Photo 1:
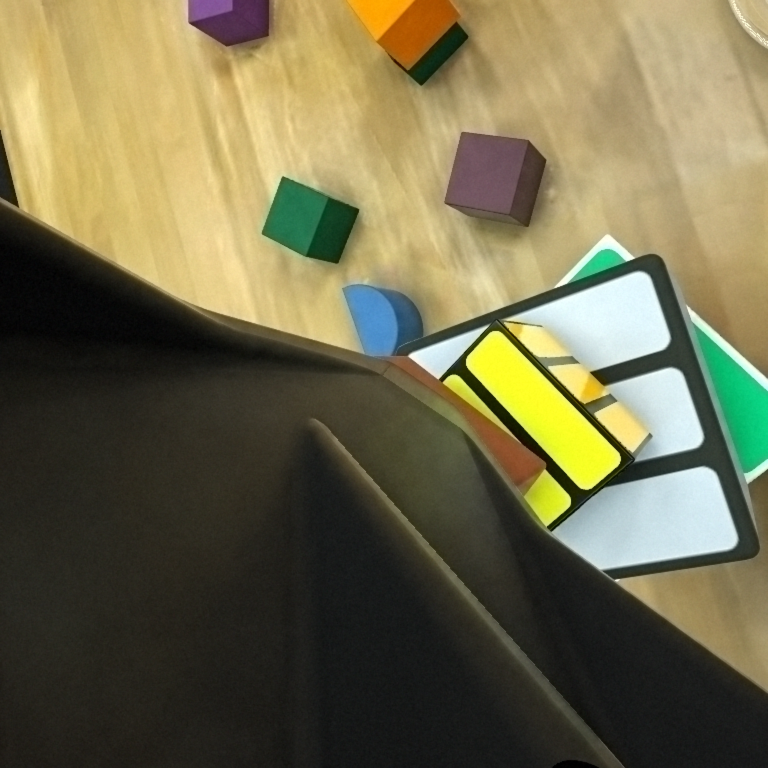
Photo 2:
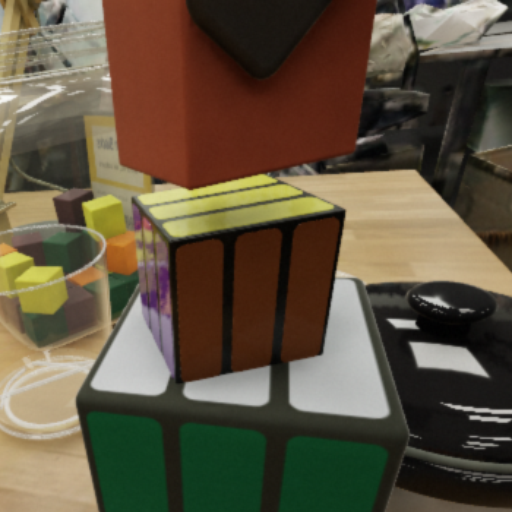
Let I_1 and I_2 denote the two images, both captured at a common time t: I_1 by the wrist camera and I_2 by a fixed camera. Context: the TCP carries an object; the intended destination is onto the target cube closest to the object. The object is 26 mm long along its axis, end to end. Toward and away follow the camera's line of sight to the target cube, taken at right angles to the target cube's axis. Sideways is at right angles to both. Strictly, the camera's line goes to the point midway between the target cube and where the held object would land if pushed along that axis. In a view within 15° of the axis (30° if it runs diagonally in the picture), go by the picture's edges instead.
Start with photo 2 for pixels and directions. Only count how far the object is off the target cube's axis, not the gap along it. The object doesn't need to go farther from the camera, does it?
Yes, it does.
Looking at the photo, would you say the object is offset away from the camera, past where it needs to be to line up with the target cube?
No
